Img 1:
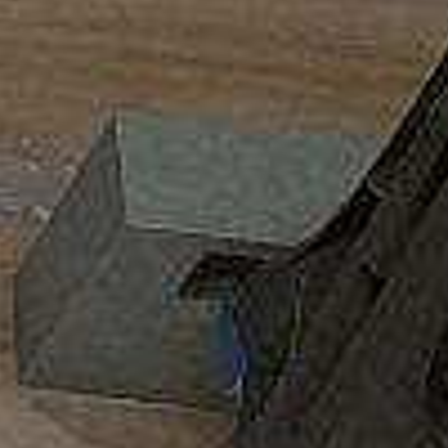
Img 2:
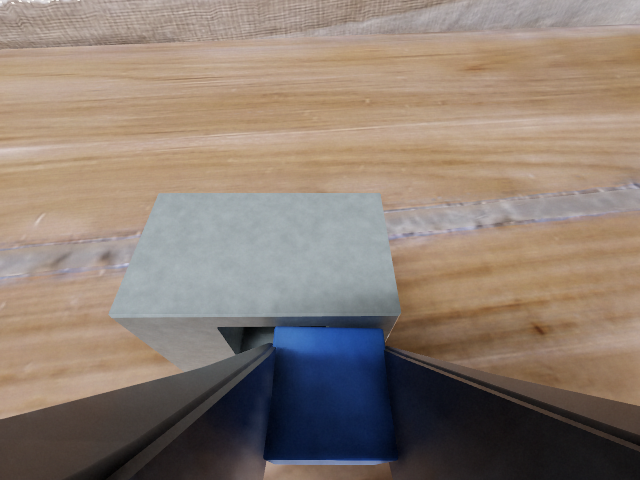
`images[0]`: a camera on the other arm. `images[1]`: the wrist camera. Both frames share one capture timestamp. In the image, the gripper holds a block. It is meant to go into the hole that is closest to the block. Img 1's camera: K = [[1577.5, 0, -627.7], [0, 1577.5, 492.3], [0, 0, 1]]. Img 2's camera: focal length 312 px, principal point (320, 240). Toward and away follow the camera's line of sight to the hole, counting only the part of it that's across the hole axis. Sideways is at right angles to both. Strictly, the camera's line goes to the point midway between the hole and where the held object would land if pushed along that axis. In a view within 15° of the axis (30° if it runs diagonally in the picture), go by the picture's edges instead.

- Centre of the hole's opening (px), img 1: (234, 290)
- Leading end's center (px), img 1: (291, 293)
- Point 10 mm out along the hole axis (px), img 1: (239, 321)
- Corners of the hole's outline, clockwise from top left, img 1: (206, 251), (316, 264), (261, 327), (158, 314)
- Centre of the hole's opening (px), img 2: (278, 344)
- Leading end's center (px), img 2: (326, 344)
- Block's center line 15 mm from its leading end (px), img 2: (326, 407)
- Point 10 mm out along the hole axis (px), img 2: (275, 384)
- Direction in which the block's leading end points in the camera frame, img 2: [0.00, -0.79, 0.61]
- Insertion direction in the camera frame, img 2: [-0.01, -0.80, 0.60]
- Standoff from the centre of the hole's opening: 1 mm
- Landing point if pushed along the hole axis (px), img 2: (326, 341)
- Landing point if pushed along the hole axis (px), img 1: (290, 290)
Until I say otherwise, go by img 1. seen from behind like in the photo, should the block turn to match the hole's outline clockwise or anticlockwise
anticlockwise
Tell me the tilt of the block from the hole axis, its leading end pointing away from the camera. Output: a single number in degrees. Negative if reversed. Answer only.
1
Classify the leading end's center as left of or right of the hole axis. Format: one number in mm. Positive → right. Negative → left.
12
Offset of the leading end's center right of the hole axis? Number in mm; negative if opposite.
12
